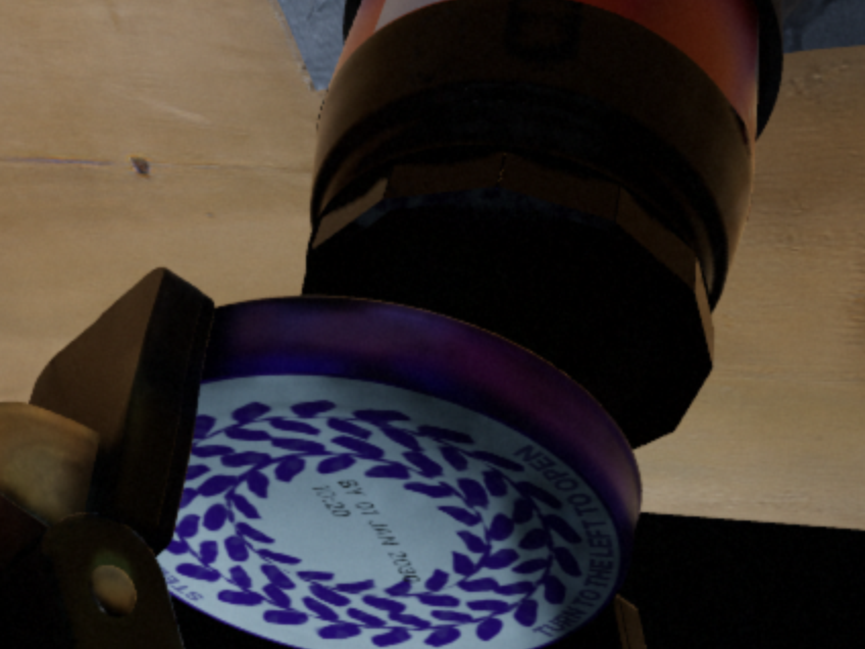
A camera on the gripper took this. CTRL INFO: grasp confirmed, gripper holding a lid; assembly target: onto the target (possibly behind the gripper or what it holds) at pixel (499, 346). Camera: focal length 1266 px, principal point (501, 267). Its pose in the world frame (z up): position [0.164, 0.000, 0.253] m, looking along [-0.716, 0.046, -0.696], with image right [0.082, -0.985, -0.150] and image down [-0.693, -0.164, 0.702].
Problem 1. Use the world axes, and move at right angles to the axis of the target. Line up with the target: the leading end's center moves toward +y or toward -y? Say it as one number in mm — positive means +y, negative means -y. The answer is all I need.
-12.1

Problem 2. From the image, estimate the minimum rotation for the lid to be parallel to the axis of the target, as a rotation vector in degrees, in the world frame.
[-2, 1, 0]

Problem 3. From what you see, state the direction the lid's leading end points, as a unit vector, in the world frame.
[0.02, 0.04, -1.00]

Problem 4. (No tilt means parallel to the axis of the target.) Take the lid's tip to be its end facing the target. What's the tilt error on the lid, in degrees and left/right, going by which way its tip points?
2.5° left

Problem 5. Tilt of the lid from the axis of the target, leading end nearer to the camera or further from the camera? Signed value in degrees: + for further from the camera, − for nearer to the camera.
-1.1

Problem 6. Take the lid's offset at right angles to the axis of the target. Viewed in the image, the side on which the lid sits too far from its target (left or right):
Left

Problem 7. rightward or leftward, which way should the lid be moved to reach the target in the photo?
rightward

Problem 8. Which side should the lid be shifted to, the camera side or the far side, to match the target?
The far side, 6.0 mm.

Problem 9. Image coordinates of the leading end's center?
(370, 474)

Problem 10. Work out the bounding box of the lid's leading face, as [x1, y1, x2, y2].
[102, 292, 640, 609]

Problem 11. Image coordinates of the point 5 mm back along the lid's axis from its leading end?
(363, 509)

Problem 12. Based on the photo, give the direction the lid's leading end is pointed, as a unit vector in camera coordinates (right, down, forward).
[0.11, -0.72, 0.68]

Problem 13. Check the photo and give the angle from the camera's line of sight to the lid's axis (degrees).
57.3 degrees

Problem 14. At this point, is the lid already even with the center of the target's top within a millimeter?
no

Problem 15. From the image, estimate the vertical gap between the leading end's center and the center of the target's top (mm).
30.3 mm

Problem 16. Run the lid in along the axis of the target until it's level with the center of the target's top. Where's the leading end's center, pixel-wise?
(418, 298)
